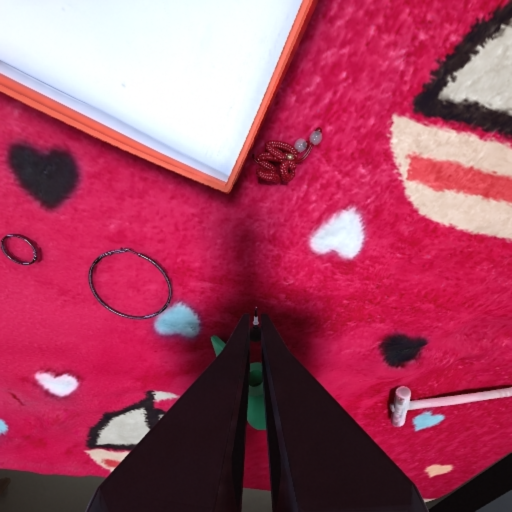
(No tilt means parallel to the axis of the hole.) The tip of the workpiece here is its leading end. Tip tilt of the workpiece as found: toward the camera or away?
As found, the tip is tilted 13° toward the camera.
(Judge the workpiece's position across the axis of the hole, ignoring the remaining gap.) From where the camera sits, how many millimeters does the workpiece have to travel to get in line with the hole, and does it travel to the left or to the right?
4 mm, to the left
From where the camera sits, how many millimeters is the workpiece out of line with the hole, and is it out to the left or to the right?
4 mm, to the right
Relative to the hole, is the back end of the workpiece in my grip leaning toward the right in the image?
Yes
